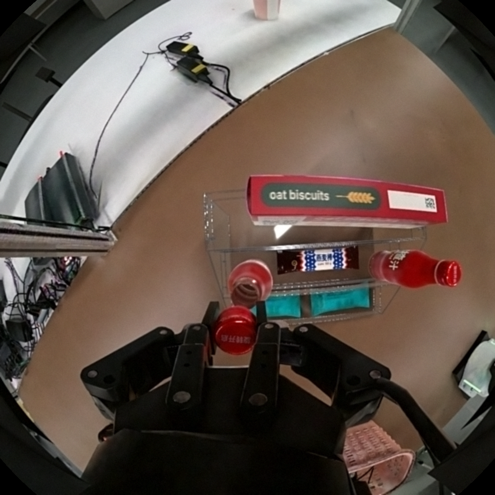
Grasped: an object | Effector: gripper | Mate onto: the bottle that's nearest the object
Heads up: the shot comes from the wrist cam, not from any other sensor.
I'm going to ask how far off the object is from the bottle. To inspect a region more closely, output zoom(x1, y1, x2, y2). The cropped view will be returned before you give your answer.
zoom(180, 270, 280, 370)
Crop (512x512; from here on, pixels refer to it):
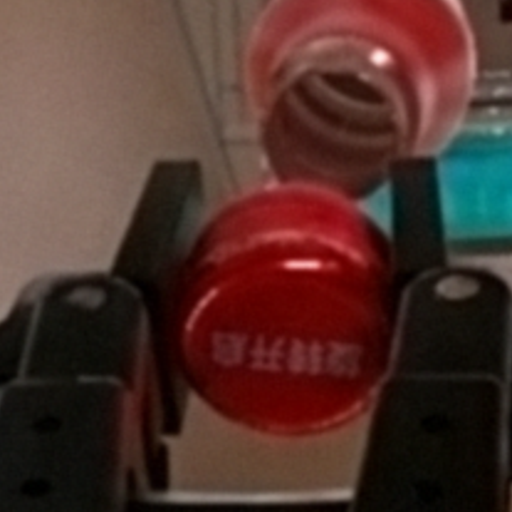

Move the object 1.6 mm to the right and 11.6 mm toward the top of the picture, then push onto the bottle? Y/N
No. Swing the object's rear end 5 degrees to the left and 11 degrees toward the top of the picture, pivoting on its leading end. Then make that move, and push it straight on.

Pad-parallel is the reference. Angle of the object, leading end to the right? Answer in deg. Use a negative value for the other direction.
-1

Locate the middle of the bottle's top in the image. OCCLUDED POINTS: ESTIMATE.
[330, 138]

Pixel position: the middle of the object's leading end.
[293, 276]

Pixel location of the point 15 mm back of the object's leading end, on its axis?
[288, 336]

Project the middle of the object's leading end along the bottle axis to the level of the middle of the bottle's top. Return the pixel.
[321, 206]
